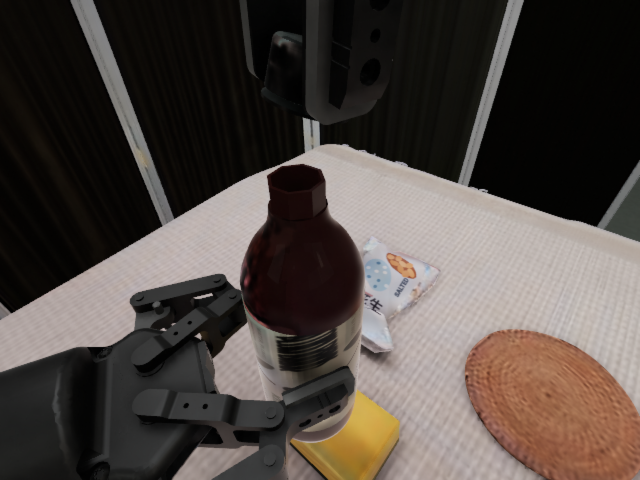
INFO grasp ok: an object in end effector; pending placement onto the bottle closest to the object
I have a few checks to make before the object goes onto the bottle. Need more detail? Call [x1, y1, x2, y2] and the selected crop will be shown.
[210, 40, 440, 270]
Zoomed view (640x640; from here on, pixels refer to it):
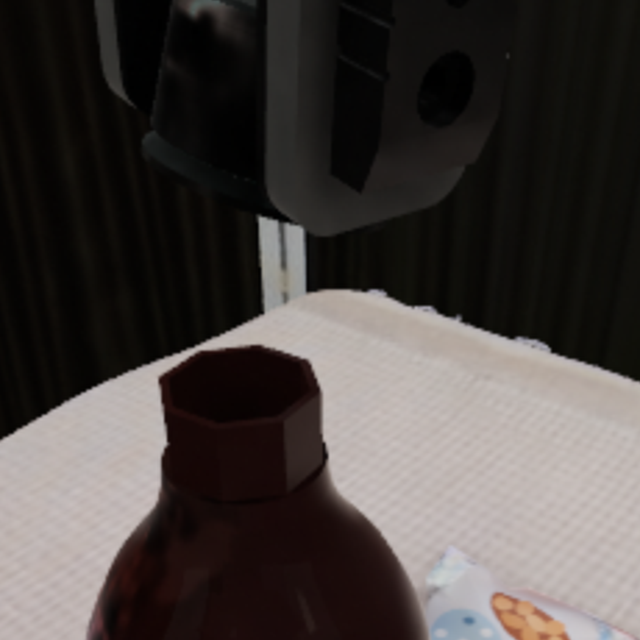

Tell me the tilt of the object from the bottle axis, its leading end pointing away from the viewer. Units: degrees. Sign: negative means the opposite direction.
-5

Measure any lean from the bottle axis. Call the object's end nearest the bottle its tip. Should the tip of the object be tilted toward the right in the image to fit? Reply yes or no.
yes

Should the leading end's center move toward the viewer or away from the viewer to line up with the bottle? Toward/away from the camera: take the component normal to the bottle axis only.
away

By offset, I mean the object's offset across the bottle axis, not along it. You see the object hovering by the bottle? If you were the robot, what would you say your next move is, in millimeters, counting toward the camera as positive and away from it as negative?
-6 mm

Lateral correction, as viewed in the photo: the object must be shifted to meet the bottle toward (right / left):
Left

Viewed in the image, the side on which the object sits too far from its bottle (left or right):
Right

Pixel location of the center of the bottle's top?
(239, 383)

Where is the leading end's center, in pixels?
(267, 182)

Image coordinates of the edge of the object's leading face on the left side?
(141, 147)

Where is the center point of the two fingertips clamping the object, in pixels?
(273, 83)

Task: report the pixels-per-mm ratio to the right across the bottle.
7.0

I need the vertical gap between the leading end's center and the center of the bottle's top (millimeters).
30 mm

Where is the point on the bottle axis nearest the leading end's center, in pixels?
(222, 168)

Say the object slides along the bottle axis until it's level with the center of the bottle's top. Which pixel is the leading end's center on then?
(278, 401)

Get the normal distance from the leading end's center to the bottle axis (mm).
8 mm
